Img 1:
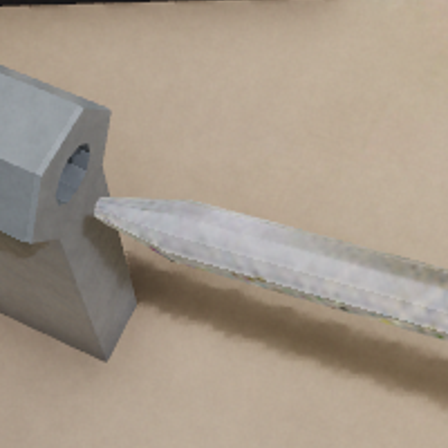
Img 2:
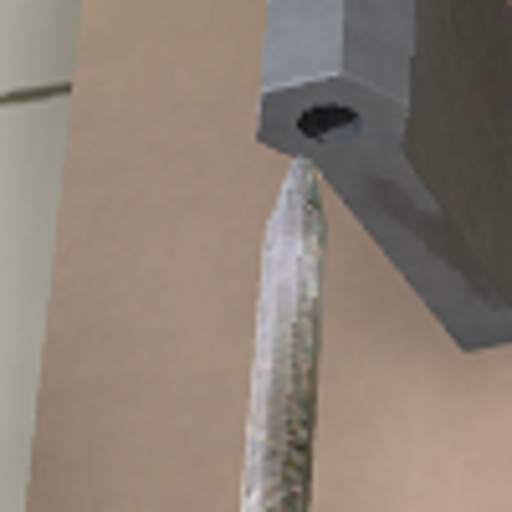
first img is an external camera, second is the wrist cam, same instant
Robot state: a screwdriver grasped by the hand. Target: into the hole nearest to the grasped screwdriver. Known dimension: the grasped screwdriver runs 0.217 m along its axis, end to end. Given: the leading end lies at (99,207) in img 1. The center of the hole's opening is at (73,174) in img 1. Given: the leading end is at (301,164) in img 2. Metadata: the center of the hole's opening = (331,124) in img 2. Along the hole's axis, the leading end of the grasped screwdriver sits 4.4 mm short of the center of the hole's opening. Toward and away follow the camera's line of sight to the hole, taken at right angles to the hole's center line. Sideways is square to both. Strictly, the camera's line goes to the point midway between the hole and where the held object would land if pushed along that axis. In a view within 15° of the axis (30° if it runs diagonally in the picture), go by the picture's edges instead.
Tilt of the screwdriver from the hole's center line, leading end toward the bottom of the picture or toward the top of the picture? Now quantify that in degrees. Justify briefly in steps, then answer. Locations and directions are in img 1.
Leading end at (99,207)
20 mm back along its center line: (297,262)
If it were straight, that would be at (293,291)
The difference has a component of 27.8 px toward the top of the picture
At about 11.92 px/mm, that's 27.8 / 11.92 = 2.3 mm
Its tail end leans asin(2.3 / 20) = 7° that way, so its leading end points toward the bottom of the picture
Final answer: down, 7°
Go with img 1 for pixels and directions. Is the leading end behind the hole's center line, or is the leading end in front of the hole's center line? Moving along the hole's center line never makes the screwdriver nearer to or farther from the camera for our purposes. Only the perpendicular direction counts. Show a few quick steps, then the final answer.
Img 1: leading end at (99,207), hole at (73,174)
Img 2: leading end at (301,164), hole at (331,124)
Let g be the gap along the axis, d the offset away from img 1's camera, and s the offset downward in img 1
s ≈ 1.8 mm
In img 1 it looks 3.5 mm out along the axis: 0.94 g + 0.35 d = 3.5
In img 2 it looks -2.5 mm across the axis (right is positive): 0.73 d - 0.68 s = -2.5
Solving: g = 4.4 mm, d = -1.7 mm
Final answer: in front
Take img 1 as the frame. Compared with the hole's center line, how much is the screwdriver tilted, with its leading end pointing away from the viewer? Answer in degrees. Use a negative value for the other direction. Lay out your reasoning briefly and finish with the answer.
If it were straight, the screwdriver would be seen about 71° from end-on
It's seen about 65° from end-on
Its tail end leans 71 - 65 = 6° toward the viewer, so its leading end points away from the viewer
Final answer: 6
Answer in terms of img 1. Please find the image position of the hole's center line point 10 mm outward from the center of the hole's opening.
(164,212)
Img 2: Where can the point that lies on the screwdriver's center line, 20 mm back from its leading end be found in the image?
(289,333)
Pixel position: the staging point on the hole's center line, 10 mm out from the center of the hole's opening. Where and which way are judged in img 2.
(326,216)
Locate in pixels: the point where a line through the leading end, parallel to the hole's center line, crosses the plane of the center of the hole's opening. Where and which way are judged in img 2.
(304,124)
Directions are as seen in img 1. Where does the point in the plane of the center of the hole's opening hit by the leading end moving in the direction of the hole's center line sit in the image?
(59,190)
